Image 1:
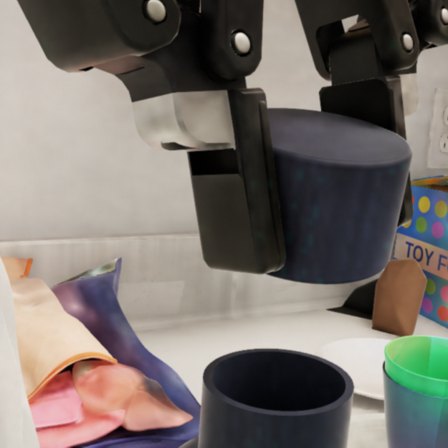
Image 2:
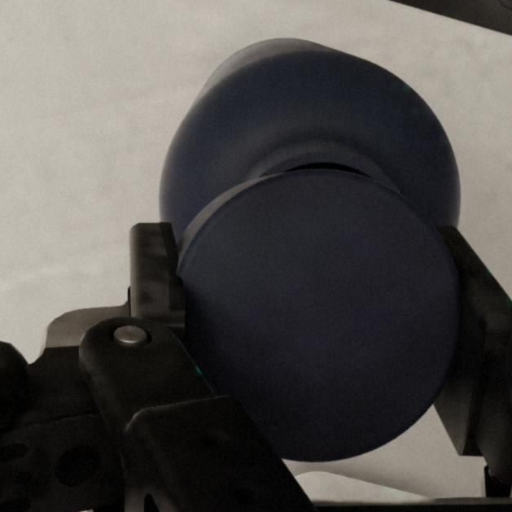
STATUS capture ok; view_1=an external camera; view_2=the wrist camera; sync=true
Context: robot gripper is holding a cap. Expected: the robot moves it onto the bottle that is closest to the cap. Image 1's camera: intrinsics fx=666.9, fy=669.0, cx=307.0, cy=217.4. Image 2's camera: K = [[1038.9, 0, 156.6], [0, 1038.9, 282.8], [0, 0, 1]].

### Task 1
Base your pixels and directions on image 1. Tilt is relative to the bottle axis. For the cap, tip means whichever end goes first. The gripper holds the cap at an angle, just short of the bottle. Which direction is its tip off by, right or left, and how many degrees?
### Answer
Left, 3 degrees
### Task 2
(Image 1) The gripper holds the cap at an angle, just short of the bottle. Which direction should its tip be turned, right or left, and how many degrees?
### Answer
Right, 3 degrees
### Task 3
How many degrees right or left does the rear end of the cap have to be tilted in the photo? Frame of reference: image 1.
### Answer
3° left.
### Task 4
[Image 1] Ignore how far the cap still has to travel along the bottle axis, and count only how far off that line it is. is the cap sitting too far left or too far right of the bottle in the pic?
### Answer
too far right
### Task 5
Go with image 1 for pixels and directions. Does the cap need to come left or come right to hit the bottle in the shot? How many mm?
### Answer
Left, 2.9 mm
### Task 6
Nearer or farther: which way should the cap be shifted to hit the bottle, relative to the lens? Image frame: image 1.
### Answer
Nearer
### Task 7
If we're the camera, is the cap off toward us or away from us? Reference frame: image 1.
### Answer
away from us
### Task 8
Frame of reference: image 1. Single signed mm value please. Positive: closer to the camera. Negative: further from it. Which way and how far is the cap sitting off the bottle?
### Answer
-7.6
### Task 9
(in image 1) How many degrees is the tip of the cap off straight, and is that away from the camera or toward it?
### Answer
11°, away from the camera
